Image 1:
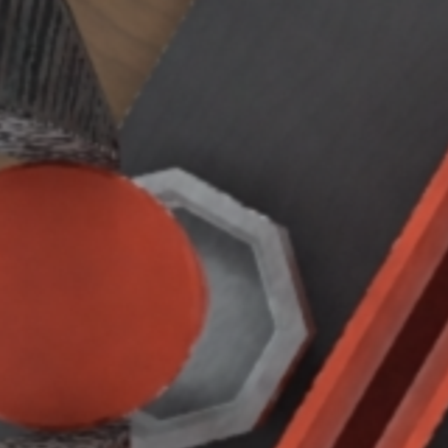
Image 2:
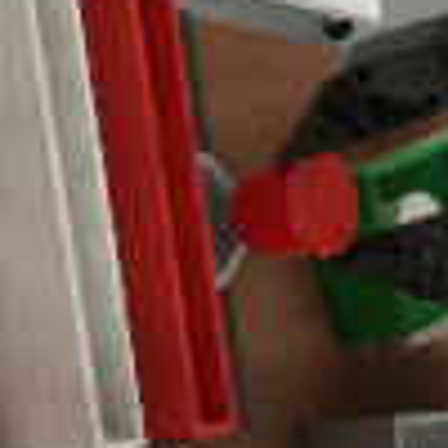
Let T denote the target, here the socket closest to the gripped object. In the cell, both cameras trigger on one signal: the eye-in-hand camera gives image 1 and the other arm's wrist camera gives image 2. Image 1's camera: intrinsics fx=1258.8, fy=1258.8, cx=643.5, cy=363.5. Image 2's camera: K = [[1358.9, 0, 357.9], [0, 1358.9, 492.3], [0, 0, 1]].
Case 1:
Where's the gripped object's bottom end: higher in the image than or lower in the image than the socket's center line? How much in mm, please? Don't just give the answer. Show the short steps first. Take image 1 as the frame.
Leading end at (113, 295), socket at (157, 314)
Gap along the axis ≈ 30.8 mm
Pushed straight in, it lands at (155, 294)
Its miss has a component of 19.8 px toward the top of the picture
Scale that way ≈ 5.06 px/mm
Offset = 19.8 / 5.06 = 3.9 mm
Answer: higher, 3.9 mm
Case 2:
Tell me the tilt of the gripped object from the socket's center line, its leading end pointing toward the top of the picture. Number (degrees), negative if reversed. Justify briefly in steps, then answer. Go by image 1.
Leading end at (113, 295)
30 mm back along its center line: (64, 296)
If it were straight, that would be at (59, 296)
The difference has a component of 0.4 px toward the top of the picture
At about 6.68 px/mm, that's 0.4 / 6.68 = 0.1 mm
Its tail end leans asin(0.1 / 30) = 0° that way
Answer: 0
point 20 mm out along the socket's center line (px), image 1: (131, 316)
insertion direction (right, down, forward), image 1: [-0.15, -0.06, 0.99]
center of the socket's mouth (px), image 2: (198, 219)
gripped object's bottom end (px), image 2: (259, 215)
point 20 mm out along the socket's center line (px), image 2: (234, 211)
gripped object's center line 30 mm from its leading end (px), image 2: (317, 202)
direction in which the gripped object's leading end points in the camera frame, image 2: [-0.77, 0.02, 0.64]
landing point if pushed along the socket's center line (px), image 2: (203, 227)
